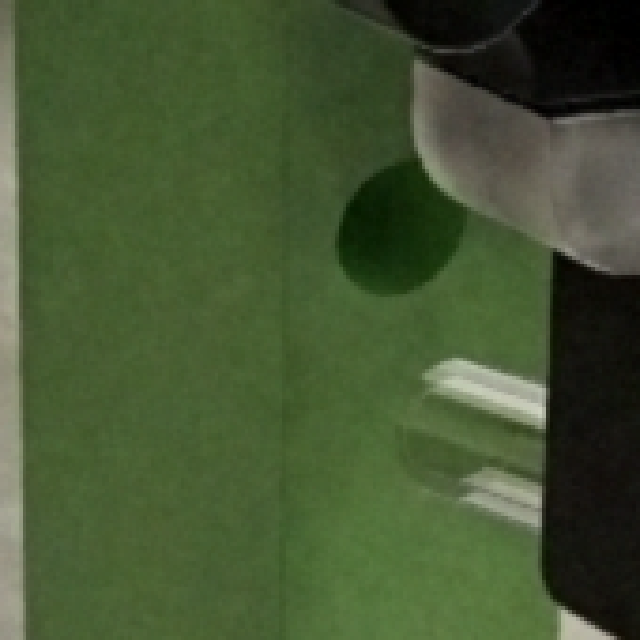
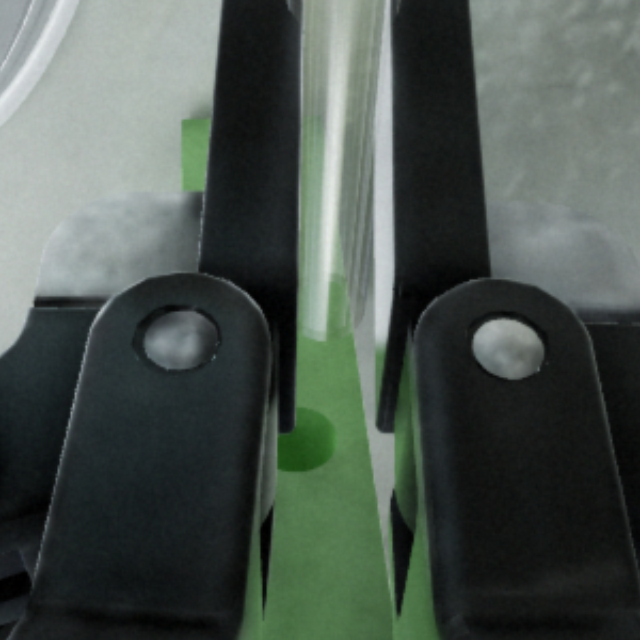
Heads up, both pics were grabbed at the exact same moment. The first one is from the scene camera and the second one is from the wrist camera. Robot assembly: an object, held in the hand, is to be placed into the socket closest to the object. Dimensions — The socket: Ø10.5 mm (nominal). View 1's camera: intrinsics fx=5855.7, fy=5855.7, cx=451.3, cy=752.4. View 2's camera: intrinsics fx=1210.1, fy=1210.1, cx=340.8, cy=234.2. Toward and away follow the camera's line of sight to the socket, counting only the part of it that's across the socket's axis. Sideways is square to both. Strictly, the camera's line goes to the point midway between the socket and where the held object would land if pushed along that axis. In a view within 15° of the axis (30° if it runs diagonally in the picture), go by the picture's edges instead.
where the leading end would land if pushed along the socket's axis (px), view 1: (352, 336)
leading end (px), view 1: (456, 427)
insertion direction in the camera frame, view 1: [-0.49, -0.47, 0.74]
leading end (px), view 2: (324, 306)
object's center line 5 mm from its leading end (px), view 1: (492, 440)
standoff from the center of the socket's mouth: 15 mm
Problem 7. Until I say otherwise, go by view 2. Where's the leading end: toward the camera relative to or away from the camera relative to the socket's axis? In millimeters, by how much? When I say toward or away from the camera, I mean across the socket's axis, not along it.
away, 8 mm
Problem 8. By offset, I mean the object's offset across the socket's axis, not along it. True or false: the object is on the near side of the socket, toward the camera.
False
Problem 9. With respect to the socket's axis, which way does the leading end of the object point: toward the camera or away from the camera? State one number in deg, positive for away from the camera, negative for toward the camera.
15
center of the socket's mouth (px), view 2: (295, 438)
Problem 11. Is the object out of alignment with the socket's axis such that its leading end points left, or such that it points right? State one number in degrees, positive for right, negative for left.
0
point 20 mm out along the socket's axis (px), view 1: (543, 346)
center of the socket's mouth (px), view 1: (401, 228)
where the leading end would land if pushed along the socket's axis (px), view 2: (321, 391)
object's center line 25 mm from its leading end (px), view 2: (332, 184)
